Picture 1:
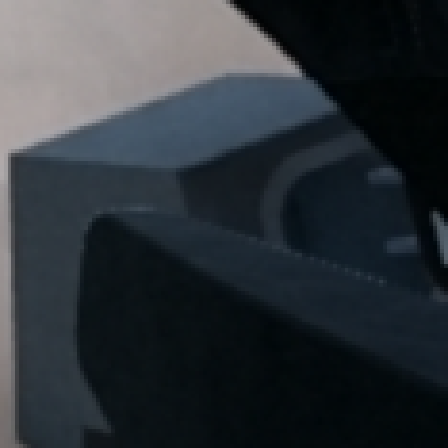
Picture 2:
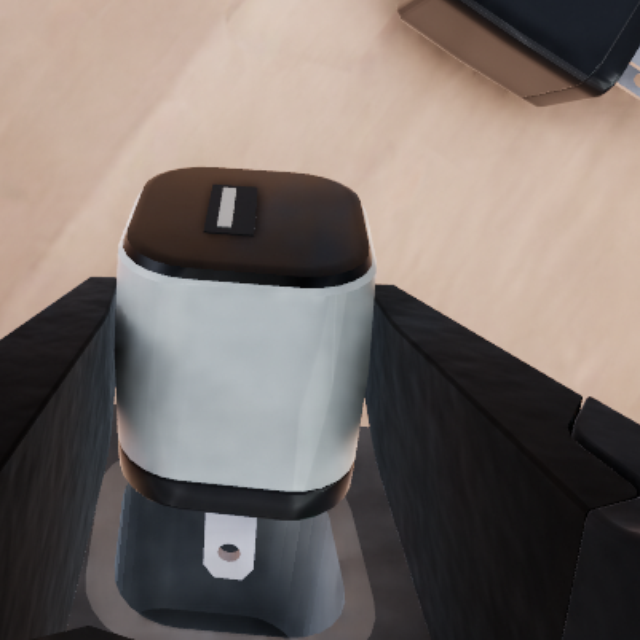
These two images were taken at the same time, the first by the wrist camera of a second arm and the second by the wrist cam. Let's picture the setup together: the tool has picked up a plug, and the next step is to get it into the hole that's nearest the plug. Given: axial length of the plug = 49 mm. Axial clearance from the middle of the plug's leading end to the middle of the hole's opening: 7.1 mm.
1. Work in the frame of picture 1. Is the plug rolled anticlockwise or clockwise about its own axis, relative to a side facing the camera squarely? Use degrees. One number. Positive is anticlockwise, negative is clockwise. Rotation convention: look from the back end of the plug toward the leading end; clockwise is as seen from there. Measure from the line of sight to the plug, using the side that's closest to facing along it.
12

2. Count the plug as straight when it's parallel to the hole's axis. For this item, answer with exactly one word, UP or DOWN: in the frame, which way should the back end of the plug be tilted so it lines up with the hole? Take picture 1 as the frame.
DOWN

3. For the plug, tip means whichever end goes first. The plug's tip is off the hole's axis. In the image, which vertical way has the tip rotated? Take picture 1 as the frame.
Down

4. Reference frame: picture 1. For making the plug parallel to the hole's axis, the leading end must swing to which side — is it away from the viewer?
yes

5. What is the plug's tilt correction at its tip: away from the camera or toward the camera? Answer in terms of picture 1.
The tip needs 2° away from the camera.

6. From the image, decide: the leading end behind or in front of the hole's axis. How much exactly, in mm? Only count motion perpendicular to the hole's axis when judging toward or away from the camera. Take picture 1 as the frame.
2 mm in front
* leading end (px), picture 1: x=384, y=209
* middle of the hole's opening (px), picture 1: x=359, y=245
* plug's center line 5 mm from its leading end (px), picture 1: x=408, y=209
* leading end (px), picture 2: x=230, y=536
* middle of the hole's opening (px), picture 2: x=227, y=540
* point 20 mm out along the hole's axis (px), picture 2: x=242, y=422
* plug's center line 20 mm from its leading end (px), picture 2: x=237, y=415
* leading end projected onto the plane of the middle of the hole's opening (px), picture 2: x=225, y=578
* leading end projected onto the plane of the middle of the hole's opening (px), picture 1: x=351, y=206
